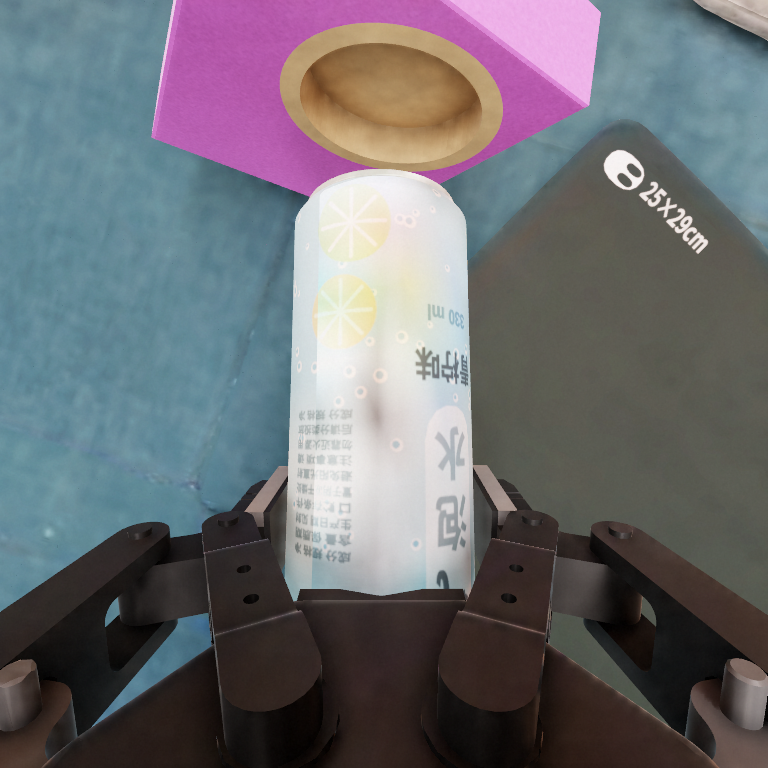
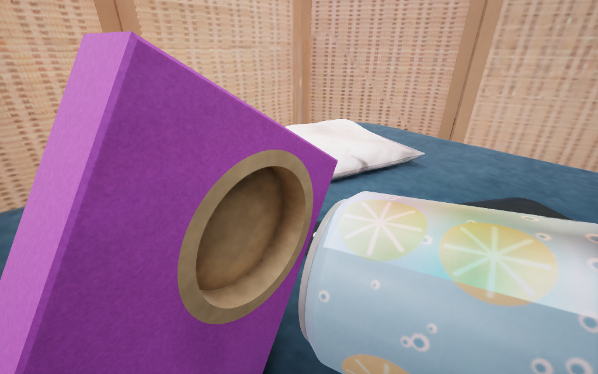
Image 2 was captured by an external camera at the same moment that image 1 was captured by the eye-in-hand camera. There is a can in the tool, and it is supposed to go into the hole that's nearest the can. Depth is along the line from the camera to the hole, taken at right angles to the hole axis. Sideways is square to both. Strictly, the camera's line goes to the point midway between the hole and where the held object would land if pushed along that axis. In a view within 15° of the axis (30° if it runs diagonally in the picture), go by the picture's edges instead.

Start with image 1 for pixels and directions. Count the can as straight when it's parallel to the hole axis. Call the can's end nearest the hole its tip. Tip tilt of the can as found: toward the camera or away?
As found, the tip is tilted 7° away from the camera.
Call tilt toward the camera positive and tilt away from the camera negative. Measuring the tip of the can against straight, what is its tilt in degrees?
-7°
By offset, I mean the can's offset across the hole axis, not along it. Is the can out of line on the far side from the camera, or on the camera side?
On the camera side, 3 mm.
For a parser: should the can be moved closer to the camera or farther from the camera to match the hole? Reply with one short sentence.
It should be moved farther from the camera.
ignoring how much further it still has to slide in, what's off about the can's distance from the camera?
it's too close
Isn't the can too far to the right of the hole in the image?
Yes
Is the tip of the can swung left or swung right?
It's swung left.
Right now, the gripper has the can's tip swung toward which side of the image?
Left
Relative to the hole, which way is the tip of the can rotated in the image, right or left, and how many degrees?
Left, 7 degrees
